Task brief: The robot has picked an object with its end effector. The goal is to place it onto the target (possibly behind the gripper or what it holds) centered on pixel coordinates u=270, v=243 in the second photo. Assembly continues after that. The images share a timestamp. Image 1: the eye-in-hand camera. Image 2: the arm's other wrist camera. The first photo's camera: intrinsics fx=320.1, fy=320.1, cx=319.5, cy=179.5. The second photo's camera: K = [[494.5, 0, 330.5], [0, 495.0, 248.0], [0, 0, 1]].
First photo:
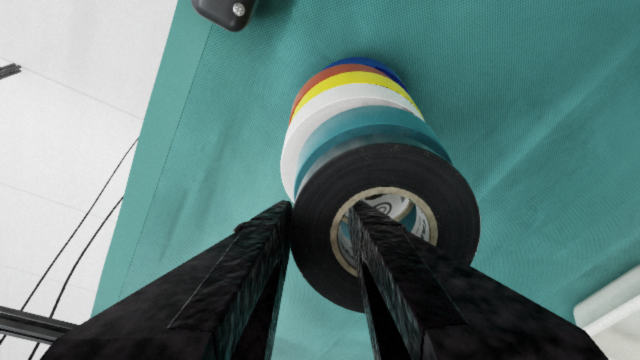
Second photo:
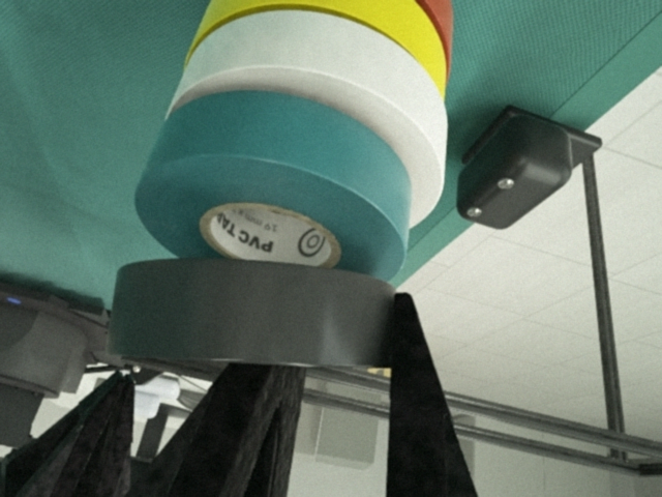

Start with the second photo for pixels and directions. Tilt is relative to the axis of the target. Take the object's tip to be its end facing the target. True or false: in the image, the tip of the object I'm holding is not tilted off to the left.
False

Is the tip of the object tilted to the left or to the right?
The tip is tilted to the left.

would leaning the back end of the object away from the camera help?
no

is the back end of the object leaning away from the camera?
yes

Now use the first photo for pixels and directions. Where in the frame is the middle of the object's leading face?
(376, 215)

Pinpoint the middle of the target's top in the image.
(374, 197)

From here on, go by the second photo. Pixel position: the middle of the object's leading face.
(261, 283)

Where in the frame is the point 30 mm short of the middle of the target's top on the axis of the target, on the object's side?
(242, 355)

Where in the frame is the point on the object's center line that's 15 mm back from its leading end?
(257, 344)

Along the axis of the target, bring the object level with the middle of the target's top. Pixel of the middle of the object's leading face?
(271, 243)

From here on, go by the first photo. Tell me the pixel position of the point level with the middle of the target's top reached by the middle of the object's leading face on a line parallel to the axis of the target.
(372, 198)

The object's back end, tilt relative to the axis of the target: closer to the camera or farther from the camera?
closer

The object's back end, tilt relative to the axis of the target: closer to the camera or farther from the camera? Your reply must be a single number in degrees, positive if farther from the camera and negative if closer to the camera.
-16.9
